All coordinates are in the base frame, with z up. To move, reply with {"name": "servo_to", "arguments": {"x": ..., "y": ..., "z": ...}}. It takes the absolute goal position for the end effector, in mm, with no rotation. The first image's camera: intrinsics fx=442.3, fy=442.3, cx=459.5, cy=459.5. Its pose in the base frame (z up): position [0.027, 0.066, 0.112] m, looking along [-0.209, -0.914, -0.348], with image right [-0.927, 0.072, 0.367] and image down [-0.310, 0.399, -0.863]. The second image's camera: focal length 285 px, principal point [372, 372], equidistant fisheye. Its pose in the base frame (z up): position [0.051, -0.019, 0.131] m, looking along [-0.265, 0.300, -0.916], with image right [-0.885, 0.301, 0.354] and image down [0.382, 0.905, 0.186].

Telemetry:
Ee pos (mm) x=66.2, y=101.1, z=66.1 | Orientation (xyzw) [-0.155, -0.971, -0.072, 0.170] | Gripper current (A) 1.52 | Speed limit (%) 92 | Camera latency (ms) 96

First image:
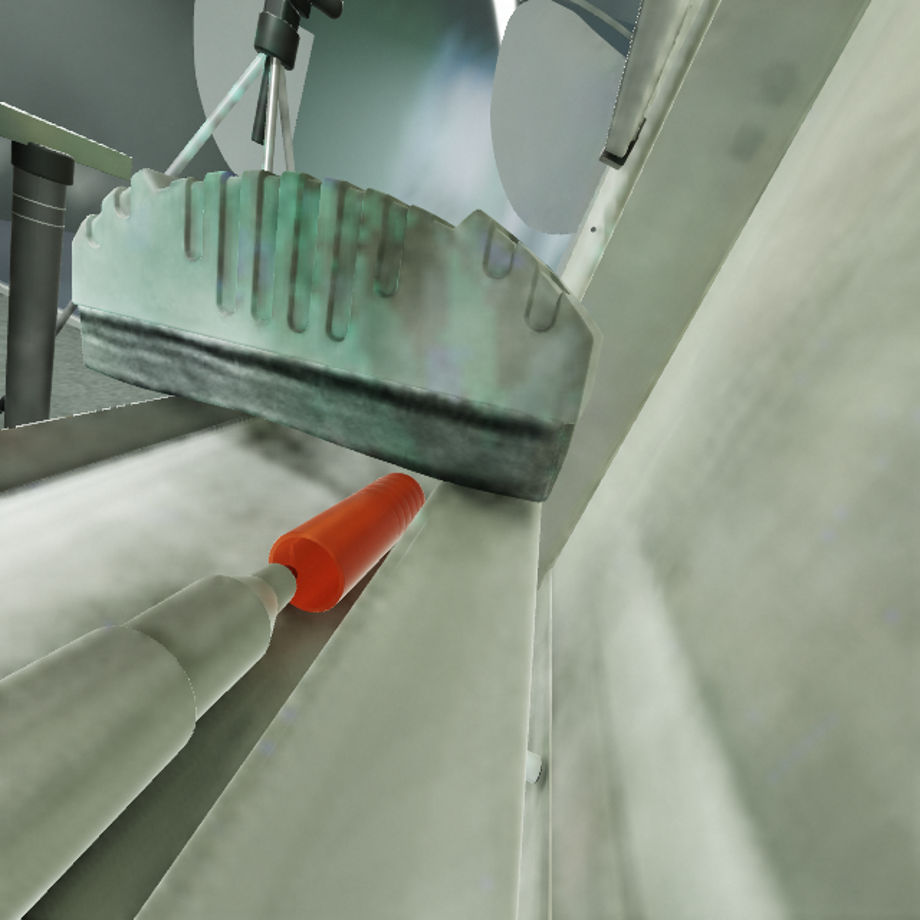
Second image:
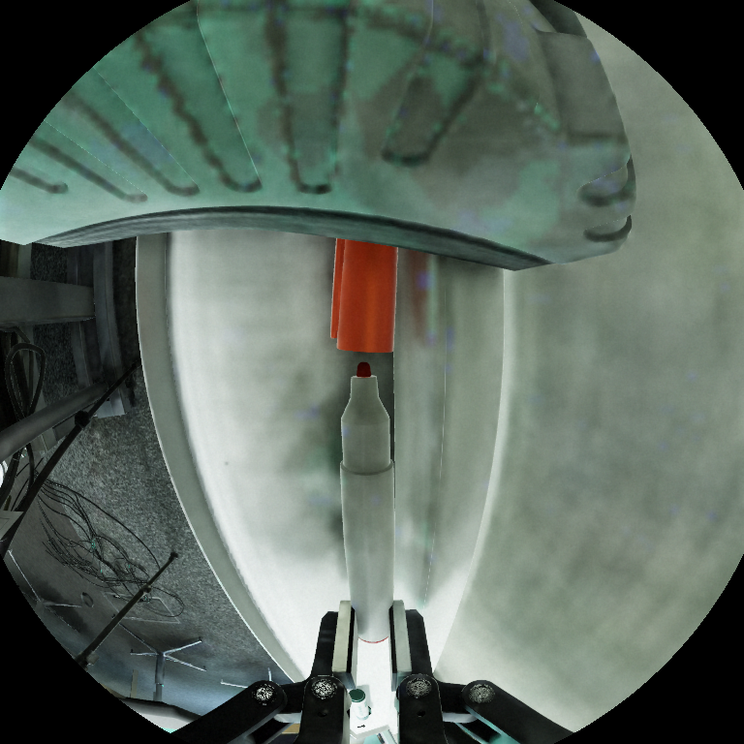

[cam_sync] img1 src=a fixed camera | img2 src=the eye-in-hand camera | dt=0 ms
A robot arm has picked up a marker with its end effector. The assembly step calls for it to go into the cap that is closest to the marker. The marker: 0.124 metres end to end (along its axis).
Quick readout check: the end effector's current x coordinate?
66.2
